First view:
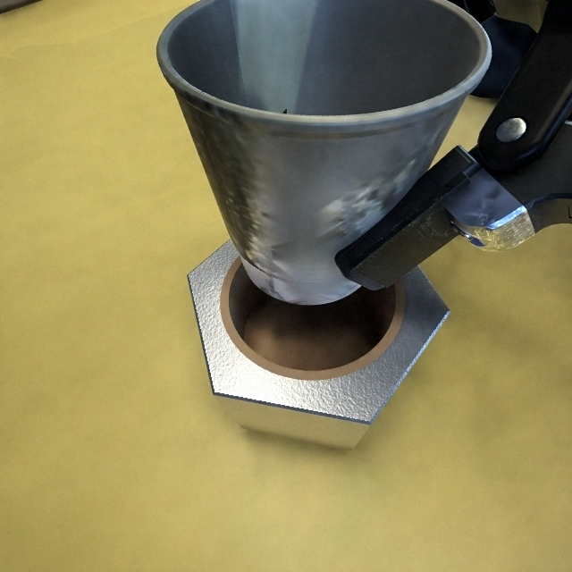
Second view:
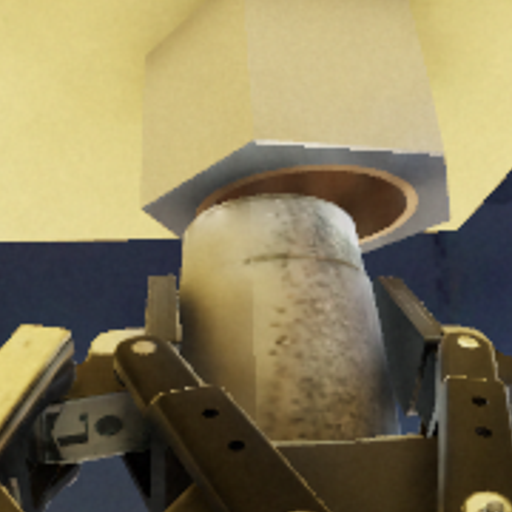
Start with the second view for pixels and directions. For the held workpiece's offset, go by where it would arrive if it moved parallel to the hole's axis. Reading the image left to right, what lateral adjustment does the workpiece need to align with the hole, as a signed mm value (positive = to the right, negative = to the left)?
+11.4 mm
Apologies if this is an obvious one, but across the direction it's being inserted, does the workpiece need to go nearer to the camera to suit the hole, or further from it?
further
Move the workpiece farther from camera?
Yes
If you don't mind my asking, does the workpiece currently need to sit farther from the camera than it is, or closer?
farther
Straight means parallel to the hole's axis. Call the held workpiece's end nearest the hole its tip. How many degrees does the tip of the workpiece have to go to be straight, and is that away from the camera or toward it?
2.6°, toward the camera
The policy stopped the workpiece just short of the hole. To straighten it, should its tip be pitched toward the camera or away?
Its tip should be pitched toward the camera.
